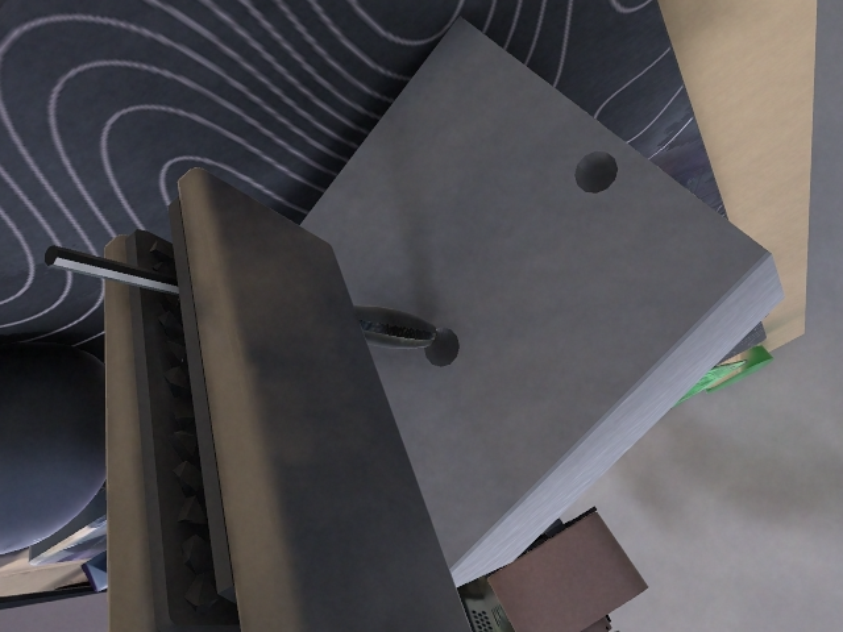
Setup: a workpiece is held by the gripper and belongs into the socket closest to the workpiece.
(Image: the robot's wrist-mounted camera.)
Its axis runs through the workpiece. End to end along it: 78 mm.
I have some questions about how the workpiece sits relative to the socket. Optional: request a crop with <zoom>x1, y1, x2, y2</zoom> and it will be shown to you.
<zoom>340, 250, 520, 430</zoom>
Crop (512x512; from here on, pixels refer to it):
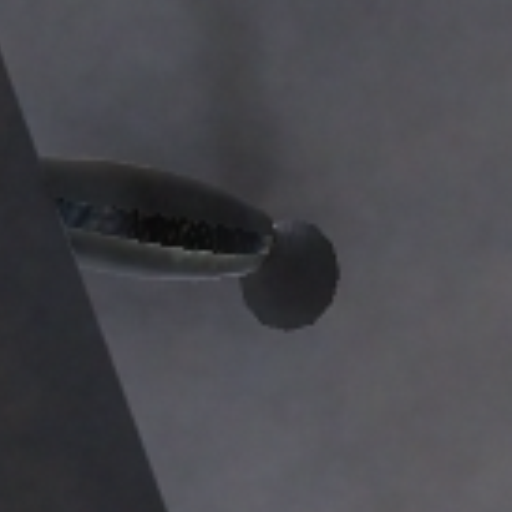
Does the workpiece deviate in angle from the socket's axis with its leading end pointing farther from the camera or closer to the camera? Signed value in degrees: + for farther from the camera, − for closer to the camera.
0
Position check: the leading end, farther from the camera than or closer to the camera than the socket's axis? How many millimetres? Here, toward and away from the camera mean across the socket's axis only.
3.0 mm farther
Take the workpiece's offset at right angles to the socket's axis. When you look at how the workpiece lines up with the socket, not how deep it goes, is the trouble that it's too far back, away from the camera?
Yes
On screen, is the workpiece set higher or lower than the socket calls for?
higher
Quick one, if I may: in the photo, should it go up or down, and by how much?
Down, 1.8 mm
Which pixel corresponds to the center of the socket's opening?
(288, 274)
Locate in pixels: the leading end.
(245, 239)
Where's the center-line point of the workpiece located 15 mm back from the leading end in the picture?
(129, 217)
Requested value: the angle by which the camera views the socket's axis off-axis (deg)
29
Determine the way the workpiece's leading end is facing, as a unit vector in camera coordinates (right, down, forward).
[0.49, 0.11, 0.86]
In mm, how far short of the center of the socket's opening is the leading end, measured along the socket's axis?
1.8 mm
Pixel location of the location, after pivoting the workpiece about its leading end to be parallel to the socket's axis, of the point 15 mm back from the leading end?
(128, 214)
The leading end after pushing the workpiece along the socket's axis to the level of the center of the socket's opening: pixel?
(257, 241)
